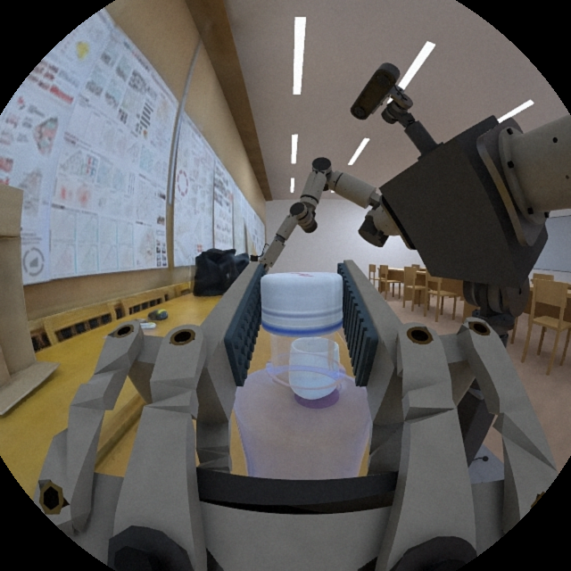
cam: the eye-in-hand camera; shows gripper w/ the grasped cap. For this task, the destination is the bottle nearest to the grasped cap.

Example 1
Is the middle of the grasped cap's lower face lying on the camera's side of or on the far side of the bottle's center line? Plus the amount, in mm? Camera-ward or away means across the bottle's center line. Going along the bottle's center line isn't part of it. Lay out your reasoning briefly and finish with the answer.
Lower end at (302, 324), bottle at (302, 331)
Gap along the axis ≈ 3.5 mm
Pushed straight on, it lands at (302, 332)
Its miss has a component of 1.1 px towards the camera
Scale that way ≈ 0.71 px/mm
Offset = 1.1 / 0.71 = 1.5 mm
=> Camera's side, 1.5 mm
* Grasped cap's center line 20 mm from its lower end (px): (301, 276)
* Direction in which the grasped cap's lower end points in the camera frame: [0.03, 0.99, 0.12]
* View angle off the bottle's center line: 72°
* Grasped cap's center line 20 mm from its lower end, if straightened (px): (301, 276)
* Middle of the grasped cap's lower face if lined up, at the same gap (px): (302, 323)
